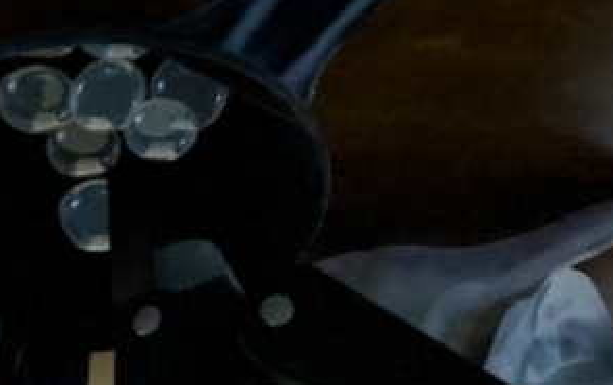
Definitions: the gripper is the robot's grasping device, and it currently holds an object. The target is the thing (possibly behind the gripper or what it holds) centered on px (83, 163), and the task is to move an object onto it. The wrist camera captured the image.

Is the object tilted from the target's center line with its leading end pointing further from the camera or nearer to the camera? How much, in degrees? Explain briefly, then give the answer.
Leading end at (100, 204)
10 mm back along its center line: (100, 236)
If it were straight, that would be at (100, 242)
The difference has a component of 4.8 px nearer to the camera
At about 2.75 px/mm, that's 4.8 / 2.75 = 1.7 mm
Its back end leans asin(1.7 / 10) = 10° that way, so its leading end points further from the camera
Answer: 10 deg further
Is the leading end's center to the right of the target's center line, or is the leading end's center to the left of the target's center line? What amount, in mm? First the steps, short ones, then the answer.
Leading end at (100, 204), target at (83, 163)
Gap along the axis ≈ 10.6 mm
Pushed straight on, it lands at (100, 169)
Its miss has a component of 17.4 px to the right
Scale that way ≈ 4.03 px/mm
Offset = 17.4 / 4.03 = 4.3 mm
Answer: 4.3 mm right
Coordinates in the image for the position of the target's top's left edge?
(59, 164)
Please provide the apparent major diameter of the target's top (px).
46
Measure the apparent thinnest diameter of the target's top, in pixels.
31
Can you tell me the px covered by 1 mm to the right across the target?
4.1
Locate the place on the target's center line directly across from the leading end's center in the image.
(82, 198)
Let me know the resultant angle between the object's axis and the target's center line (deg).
10
